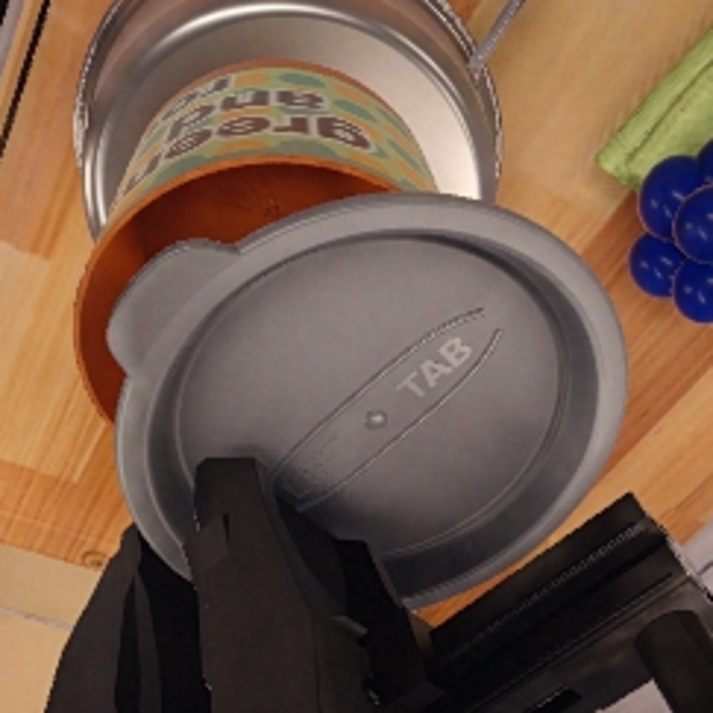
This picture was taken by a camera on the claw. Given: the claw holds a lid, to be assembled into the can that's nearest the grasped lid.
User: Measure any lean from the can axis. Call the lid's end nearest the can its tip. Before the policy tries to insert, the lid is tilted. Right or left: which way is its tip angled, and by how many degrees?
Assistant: Left, 7 degrees
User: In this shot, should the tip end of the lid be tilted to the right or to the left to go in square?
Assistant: It should be tilted to the right.
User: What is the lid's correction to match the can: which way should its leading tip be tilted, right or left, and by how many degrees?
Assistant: Right, 7 degrees
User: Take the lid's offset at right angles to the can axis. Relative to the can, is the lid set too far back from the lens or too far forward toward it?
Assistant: Too far forward toward the lens, 3.2 mm.
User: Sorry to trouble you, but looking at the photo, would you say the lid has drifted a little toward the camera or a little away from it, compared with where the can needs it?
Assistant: toward
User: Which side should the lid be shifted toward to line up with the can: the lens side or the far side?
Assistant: the far side
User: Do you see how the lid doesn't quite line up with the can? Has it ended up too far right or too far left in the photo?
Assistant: It's ended up too far right.
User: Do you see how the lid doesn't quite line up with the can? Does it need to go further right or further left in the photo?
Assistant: It needs to go further left.
